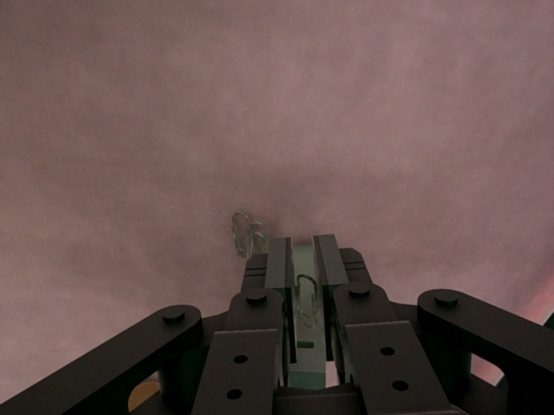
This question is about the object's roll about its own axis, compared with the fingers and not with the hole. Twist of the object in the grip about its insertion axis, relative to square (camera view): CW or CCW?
CW
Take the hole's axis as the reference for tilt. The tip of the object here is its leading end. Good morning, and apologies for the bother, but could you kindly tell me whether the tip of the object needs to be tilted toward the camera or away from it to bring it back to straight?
Toward
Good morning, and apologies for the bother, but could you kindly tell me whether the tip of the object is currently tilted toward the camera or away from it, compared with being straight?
Away
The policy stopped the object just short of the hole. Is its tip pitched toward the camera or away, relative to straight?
Its tip is pitched away from the camera.
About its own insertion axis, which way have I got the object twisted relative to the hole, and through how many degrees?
Clockwise, through 24.8 degrees.
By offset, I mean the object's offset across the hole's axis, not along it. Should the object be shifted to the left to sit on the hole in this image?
Yes
